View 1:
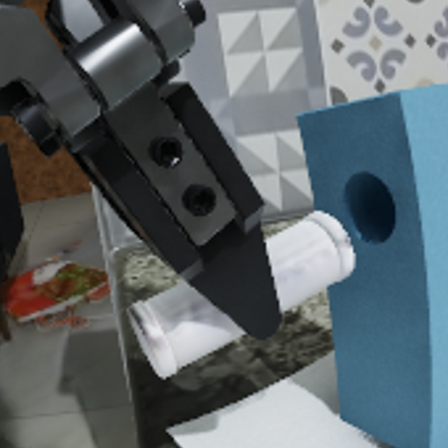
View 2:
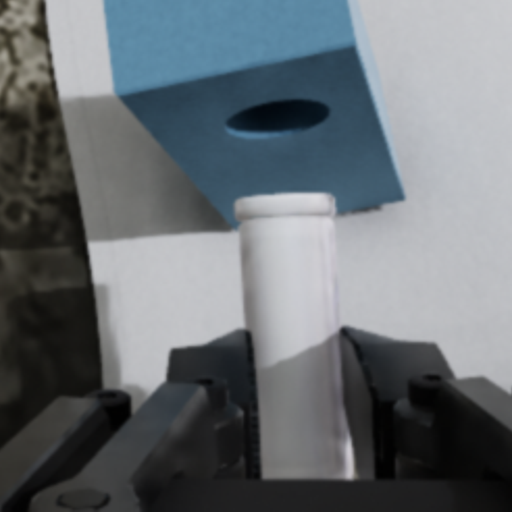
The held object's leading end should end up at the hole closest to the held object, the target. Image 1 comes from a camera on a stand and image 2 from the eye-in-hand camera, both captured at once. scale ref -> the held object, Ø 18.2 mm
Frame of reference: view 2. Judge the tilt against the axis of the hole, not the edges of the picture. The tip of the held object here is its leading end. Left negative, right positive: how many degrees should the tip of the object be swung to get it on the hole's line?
-6°

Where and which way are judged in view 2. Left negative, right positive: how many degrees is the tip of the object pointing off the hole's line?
6°

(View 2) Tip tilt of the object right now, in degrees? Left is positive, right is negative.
-6°

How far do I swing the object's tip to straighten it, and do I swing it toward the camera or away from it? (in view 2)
11°, away from the camera

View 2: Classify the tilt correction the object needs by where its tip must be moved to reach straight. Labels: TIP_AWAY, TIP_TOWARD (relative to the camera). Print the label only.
TIP_AWAY

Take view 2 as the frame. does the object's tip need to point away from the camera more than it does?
yes

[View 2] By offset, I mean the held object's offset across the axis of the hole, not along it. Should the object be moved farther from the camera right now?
No

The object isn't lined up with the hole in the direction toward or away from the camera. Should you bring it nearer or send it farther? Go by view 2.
Nearer

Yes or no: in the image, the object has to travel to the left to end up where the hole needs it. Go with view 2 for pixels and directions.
No

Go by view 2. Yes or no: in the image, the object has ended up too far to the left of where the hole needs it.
Yes

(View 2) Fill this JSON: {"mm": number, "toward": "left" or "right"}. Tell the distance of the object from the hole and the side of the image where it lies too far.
{"mm": 1.3, "toward": "left"}
